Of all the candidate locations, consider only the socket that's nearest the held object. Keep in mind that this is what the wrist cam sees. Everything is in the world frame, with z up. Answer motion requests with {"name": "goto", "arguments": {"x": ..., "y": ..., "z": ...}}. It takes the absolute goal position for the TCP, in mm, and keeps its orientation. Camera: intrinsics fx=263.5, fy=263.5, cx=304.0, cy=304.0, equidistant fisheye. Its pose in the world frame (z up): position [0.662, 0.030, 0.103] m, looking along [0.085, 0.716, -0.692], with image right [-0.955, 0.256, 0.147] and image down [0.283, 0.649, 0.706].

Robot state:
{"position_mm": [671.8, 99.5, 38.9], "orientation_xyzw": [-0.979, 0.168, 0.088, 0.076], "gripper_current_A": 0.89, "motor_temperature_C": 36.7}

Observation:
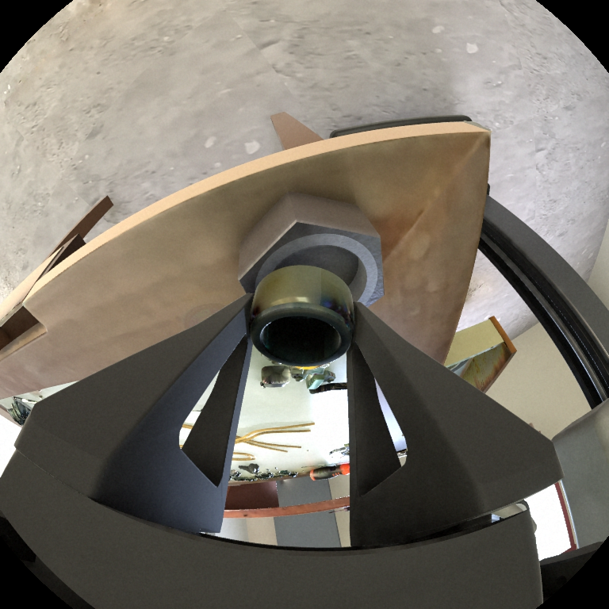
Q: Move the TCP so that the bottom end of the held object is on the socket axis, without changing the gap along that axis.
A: {"name": "goto", "arguments": {"x": 665.3, "y": 99.1, "z": 38.9}}
